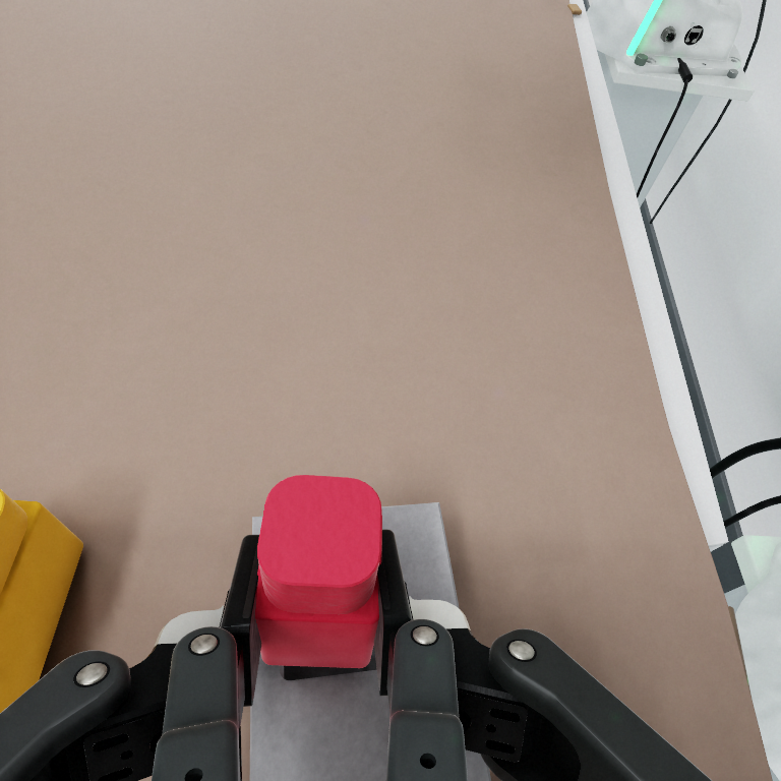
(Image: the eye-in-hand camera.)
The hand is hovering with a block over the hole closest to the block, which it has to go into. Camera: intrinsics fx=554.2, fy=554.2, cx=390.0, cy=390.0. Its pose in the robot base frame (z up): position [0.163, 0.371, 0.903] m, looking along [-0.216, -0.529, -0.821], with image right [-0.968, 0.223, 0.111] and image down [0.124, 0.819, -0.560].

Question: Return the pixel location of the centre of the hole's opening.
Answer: x=333, y=614
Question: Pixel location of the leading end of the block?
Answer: x=320, y=611
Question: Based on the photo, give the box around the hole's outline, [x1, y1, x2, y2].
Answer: [277, 555, 394, 682]
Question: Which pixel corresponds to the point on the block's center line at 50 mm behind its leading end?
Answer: x=321, y=537
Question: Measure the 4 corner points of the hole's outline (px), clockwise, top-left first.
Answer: x=277, y=565, x=381, y=555, x=394, y=667, x=279, y=682
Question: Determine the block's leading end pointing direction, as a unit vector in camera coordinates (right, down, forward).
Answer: [-0.10, 0.64, 0.76]
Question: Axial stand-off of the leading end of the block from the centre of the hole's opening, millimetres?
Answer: Unclear from nearly end-on: about 0 to 13 mm. A look from the side would help.
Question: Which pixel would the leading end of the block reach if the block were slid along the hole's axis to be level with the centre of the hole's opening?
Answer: x=320, y=613
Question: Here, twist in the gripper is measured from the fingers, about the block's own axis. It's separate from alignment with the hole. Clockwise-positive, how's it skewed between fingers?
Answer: +4°
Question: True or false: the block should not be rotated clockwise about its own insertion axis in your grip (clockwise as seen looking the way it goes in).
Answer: True
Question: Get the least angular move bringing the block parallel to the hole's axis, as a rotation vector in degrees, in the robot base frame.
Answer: [-6, 1, 0]
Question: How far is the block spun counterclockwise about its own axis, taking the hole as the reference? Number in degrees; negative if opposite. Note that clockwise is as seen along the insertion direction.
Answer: -8
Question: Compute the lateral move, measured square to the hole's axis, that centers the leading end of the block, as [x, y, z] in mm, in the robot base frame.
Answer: [-4.0, 1.0, 0.0]
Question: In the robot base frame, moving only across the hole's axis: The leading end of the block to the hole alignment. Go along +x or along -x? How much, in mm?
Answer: -x, 4.0 mm
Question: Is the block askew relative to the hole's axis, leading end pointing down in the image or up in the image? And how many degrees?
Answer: Down, 6°
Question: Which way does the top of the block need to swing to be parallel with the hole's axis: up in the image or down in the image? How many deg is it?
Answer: Down, 6°
